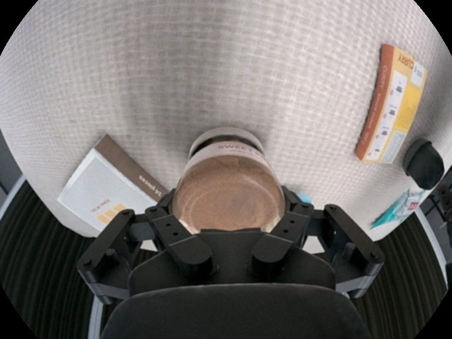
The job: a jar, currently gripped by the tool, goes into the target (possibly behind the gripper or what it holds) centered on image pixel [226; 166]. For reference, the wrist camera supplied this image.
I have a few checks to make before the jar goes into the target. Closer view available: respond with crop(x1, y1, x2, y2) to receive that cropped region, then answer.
crop(130, 100, 300, 270)
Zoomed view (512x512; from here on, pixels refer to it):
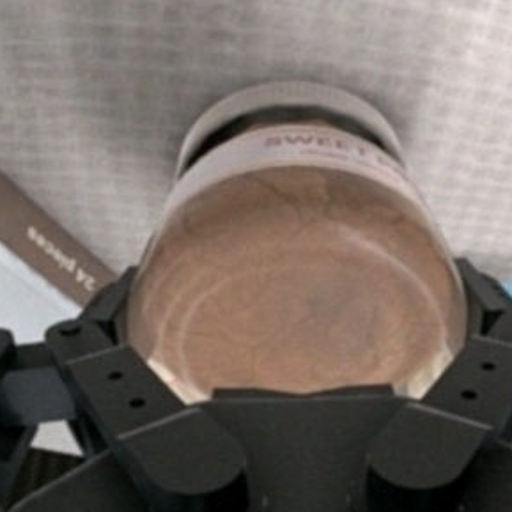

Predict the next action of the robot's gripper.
Swing the jar's back end 15° away from the viewer, pivoting on its leading end. Shift the jar 0.11 cm to the left. Then slide it straight in.
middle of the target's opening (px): (291, 201)
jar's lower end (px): (295, 228)
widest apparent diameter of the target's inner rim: 220 px
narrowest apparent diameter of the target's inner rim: 167 px
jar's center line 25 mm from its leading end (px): (296, 271)
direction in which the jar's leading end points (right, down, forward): [0.00, -0.46, 0.89]
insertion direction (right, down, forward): [-0.01, -0.67, 0.74]
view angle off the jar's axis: 29°
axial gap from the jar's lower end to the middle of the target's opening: 1.44 cm
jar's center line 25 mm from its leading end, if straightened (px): (297, 287)
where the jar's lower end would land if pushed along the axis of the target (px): (294, 200)
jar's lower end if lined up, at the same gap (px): (292, 229)
